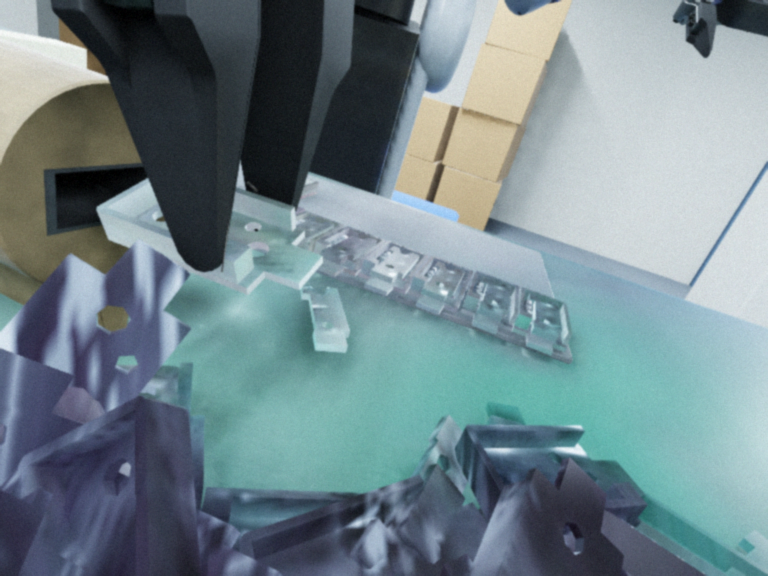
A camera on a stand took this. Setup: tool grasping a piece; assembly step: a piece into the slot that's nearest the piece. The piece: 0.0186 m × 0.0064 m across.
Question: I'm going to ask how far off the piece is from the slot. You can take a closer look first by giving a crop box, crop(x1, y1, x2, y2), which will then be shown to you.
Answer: crop(0, 0, 460, 460)
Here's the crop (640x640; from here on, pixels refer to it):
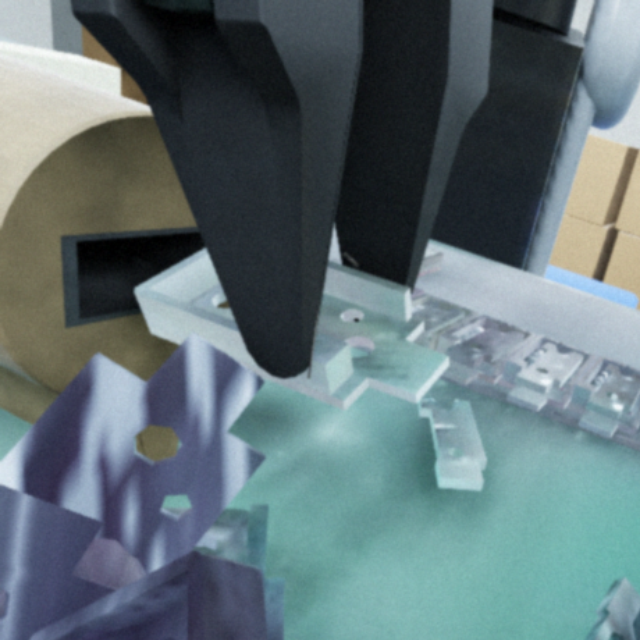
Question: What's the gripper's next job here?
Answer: Tilt the piece's tail end 2.6 degrees toward the bottom of the picture, pivoting on its leading end. Twist it 20.4 degrees clockwise, as seen from its tail end. Then slide it straight in.
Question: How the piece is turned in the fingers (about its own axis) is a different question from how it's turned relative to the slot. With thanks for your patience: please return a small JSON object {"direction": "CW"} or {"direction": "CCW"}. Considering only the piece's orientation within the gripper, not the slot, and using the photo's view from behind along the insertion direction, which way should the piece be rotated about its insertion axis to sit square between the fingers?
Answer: {"direction": "CW"}
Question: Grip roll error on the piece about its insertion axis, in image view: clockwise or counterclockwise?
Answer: counterclockwise
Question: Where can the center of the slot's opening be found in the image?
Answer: (158, 270)
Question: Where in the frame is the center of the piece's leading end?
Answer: (194, 278)
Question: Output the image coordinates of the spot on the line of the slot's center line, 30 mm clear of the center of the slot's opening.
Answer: (333, 346)
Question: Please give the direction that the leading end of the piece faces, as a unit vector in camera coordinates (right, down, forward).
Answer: [-0.92, -0.33, 0.22]
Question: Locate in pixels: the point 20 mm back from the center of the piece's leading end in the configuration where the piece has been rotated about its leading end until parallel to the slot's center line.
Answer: (311, 328)
